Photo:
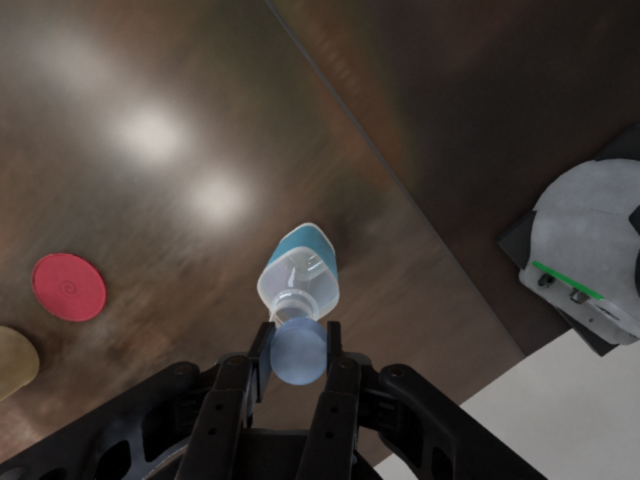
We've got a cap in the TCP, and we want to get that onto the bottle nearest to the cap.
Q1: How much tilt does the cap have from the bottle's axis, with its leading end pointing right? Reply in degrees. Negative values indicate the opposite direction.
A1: 2.4
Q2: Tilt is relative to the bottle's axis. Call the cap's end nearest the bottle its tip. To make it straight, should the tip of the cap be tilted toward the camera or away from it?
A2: The tip should be tilted 13.9° toward the camera.
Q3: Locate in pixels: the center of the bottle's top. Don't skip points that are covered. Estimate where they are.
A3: (291, 326)
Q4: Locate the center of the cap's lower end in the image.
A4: (301, 344)
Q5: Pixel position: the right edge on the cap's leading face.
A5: (328, 349)
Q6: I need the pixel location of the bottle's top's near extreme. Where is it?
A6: (294, 305)
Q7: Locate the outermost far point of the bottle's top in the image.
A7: (288, 345)
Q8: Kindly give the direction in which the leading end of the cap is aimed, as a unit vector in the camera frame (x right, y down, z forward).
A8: [0.02, -0.02, 1.00]
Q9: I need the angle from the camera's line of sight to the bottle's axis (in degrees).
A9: 31.9 deg
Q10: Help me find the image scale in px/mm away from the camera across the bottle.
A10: 1.5
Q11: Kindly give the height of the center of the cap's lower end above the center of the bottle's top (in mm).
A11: 14.3 mm
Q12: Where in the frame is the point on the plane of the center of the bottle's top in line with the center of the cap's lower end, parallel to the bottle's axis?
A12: (303, 330)
